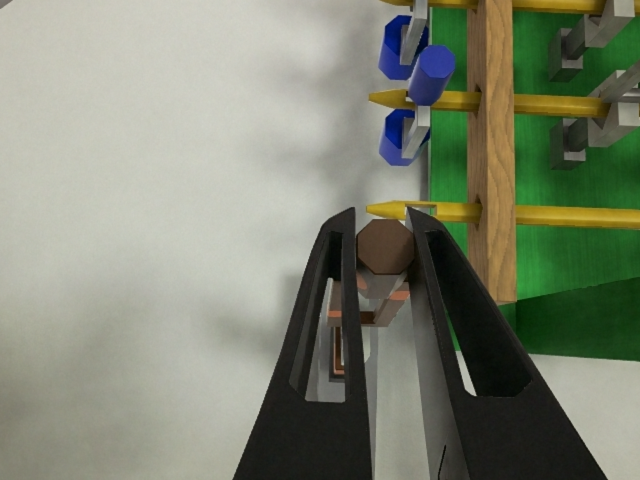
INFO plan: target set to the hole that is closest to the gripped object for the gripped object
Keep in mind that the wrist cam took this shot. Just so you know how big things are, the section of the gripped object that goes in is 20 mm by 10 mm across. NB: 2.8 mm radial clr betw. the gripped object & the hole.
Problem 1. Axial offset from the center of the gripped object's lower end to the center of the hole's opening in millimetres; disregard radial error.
Can't tell exactly from nearly end-on: about 3 to 30 mm. A look from the side would settle it.
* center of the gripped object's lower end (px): (345, 350)
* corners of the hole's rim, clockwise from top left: (330, 323), (366, 324), (364, 383), (328, 382)
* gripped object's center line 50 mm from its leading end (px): (354, 326)
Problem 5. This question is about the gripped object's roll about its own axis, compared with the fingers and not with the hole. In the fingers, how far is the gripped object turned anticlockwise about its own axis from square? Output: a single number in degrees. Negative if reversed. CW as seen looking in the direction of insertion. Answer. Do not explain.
1
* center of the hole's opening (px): (347, 353)
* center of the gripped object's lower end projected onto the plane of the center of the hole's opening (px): (343, 349)
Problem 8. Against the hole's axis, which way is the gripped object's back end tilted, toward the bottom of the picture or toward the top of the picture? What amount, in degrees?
up, 10 deg
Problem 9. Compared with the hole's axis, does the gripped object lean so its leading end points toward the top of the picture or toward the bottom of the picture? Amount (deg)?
down, 10 deg
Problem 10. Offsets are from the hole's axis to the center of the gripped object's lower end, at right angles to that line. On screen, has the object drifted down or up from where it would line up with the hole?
Up
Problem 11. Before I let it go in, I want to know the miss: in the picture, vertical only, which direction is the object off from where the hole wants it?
Up
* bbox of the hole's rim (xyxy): [328, 323, 366, 383]
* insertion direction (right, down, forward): [-0.01, 0.17, 0.99]
